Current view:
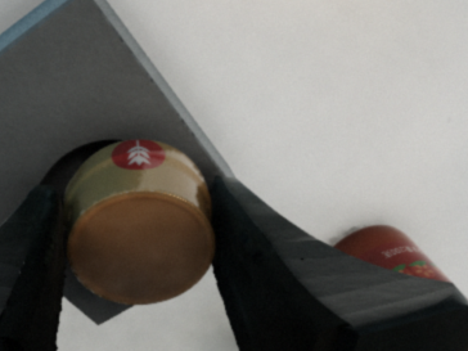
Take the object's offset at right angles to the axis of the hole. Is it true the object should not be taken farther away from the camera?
No

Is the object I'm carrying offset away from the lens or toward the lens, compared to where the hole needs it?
It's offset toward the lens.

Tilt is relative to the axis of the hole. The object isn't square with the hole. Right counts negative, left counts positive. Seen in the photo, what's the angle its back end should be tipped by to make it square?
-3°

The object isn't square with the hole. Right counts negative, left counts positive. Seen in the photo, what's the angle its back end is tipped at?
3°

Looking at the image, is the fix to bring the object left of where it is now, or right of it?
The fix is to bring it left.

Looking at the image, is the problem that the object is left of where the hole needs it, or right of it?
It's right of it.

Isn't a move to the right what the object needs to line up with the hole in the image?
No
